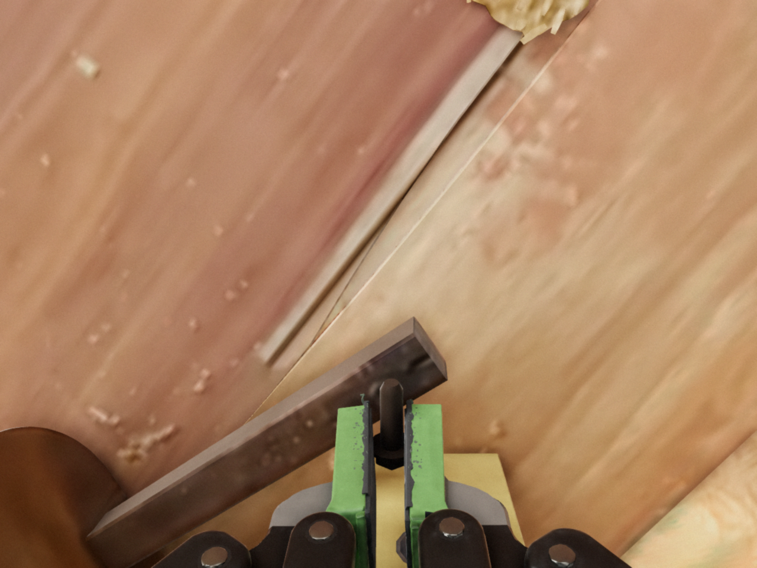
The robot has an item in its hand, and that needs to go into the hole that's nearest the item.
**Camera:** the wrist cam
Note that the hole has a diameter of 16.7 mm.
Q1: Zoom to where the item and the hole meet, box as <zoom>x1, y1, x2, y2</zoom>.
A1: <zoom>220, 258, 530, 568</zoom>
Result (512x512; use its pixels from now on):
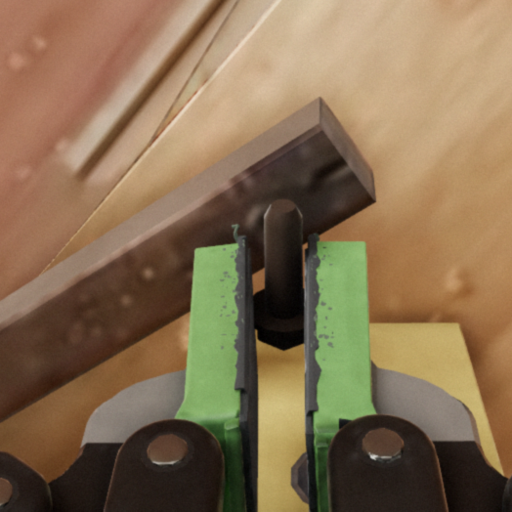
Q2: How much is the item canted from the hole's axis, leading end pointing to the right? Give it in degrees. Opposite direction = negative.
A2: -1
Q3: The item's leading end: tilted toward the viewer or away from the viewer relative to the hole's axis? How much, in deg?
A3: Away, 11°
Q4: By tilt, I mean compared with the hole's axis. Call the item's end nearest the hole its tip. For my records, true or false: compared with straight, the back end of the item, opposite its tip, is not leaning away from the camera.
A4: True
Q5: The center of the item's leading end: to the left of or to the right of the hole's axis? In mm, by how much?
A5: Left, 9.8 mm
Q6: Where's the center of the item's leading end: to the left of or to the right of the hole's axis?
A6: Left
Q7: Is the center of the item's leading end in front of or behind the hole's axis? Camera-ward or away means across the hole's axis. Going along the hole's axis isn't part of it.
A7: Behind
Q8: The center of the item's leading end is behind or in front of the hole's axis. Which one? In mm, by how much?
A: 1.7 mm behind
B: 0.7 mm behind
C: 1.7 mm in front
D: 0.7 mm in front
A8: A
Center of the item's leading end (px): (284, 332)
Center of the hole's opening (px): (350, 476)
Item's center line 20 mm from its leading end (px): (283, 220)
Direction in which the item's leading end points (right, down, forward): [0.02, 0.91, 0.40]
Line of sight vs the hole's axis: 54°
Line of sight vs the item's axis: 50°
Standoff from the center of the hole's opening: 23.6 mm
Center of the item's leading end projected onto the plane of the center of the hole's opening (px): (287, 469)
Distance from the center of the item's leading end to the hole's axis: 10.0 mm
